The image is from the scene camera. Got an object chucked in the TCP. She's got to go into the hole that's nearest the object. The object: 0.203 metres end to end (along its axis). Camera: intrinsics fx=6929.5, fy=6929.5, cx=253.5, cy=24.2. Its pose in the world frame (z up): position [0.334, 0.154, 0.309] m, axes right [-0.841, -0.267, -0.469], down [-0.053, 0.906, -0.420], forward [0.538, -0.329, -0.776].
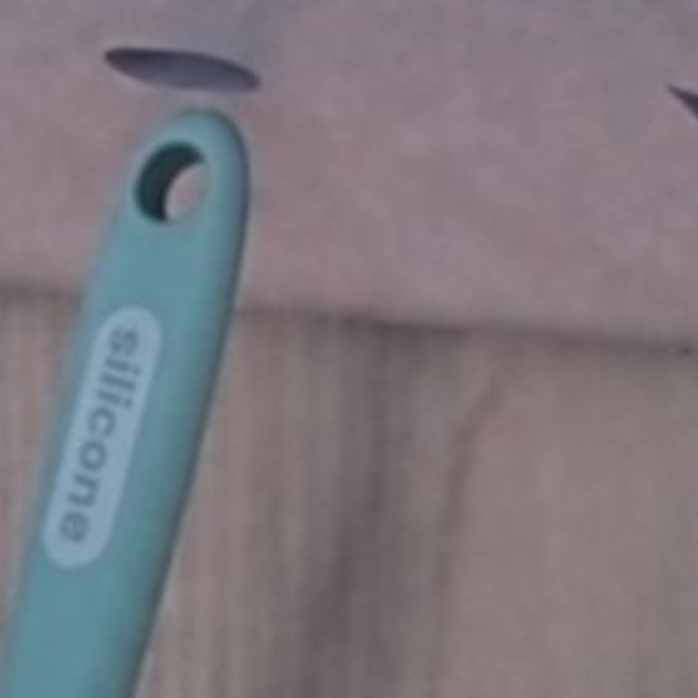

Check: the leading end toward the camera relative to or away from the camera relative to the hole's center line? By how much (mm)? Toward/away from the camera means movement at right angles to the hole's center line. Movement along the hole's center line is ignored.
1.1 mm away
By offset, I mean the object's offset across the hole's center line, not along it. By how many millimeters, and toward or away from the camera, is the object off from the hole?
1.1 mm away from the camera.
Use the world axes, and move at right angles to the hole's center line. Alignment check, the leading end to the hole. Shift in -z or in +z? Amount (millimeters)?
2.7 mm +z
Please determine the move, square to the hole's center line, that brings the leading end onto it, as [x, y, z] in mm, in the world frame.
[2.0, 0.0, 2.7]
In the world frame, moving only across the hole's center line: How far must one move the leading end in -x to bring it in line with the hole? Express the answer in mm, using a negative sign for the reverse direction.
-2.0
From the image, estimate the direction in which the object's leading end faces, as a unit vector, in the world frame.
[-0.01, -1.00, 0.09]
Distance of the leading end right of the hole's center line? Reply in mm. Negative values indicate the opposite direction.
3.2
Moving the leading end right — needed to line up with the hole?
no
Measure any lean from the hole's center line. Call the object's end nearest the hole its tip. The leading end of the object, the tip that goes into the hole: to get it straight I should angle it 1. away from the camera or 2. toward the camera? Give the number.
1
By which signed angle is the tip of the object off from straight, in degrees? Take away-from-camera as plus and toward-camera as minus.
-5°
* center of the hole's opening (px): [182, 70]
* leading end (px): [206, 109]
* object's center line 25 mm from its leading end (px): [142, 371]
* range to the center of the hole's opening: 63.1 cm
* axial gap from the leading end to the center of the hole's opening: 2.6 mm
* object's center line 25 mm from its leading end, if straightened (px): [131, 362]
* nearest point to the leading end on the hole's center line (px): [174, 95]
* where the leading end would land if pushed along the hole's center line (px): [214, 83]
